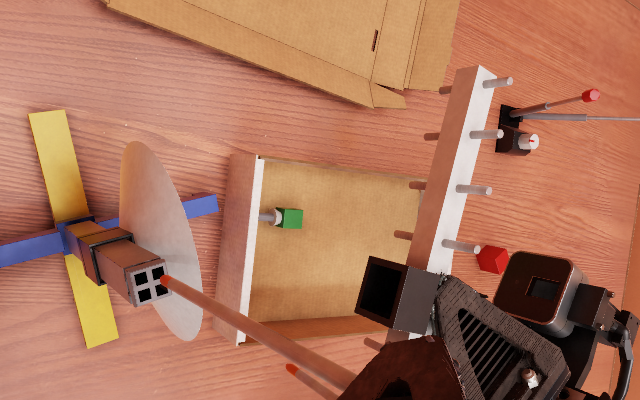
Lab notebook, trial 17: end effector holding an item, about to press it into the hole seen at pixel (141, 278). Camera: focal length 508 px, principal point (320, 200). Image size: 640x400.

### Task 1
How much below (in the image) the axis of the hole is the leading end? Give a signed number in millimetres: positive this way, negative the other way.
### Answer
-3.1
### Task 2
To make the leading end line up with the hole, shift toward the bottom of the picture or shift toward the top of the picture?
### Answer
down
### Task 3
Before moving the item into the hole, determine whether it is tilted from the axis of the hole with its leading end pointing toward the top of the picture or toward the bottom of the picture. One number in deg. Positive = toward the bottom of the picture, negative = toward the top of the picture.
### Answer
1
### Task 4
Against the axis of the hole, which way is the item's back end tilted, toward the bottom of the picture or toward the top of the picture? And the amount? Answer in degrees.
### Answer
up, 1°
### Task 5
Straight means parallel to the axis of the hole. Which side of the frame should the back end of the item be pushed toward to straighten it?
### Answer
Left
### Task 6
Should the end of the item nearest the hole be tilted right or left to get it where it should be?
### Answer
right
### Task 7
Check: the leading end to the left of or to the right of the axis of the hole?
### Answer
right
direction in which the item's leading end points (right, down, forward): [-0.59, -0.06, 0.81]
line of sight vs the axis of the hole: 20°
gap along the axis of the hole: 17.0 mm
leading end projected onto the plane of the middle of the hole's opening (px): (152, 271)
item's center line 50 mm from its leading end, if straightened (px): (199, 305)
